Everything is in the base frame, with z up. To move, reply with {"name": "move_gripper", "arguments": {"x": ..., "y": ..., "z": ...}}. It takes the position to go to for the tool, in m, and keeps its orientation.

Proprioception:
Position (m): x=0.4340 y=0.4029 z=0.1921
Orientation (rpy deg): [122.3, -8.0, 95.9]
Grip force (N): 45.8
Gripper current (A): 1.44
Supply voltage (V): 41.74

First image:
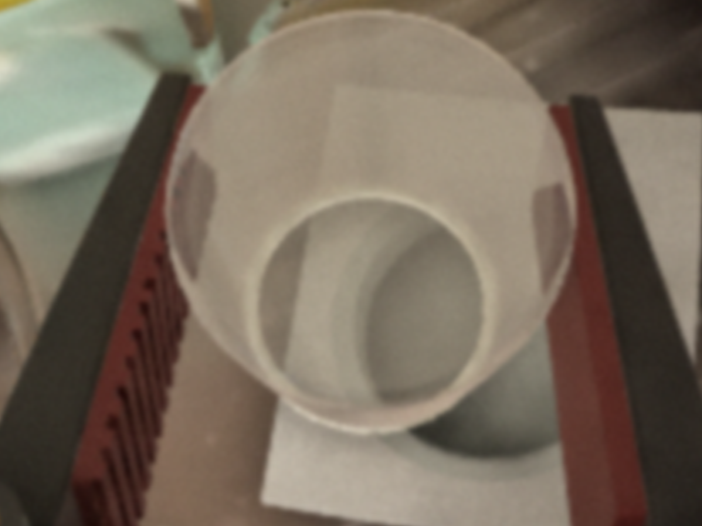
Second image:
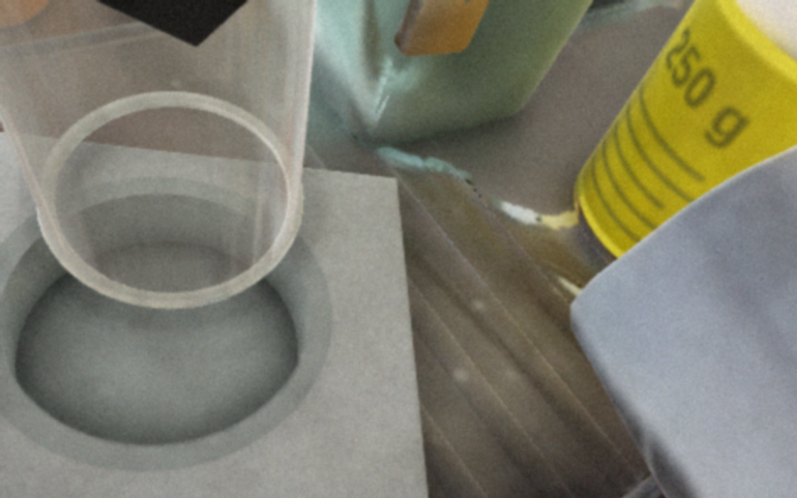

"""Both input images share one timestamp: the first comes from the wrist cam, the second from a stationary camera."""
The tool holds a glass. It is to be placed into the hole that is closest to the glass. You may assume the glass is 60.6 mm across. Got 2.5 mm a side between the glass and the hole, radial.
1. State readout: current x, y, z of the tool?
x=0.4340 y=0.4029 z=0.1921
